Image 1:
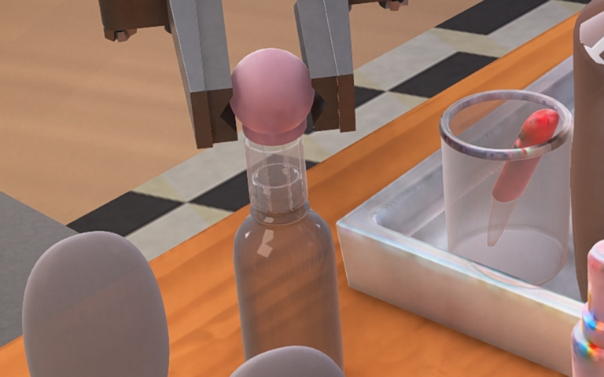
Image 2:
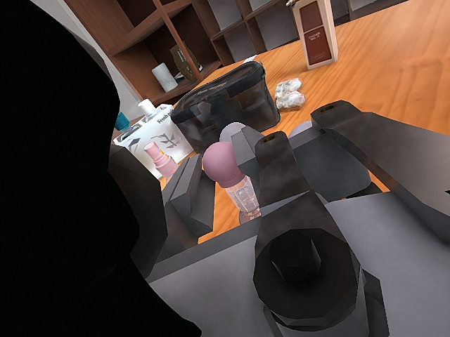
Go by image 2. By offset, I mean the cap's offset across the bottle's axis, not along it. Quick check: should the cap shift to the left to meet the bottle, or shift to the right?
It should shift to the right.
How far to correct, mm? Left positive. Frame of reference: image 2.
-1 mm
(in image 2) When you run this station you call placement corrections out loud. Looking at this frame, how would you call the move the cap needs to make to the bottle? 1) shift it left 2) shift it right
2
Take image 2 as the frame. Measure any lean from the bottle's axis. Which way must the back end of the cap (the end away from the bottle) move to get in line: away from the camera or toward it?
Toward it
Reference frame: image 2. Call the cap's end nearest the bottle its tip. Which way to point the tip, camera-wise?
Away from the camera.
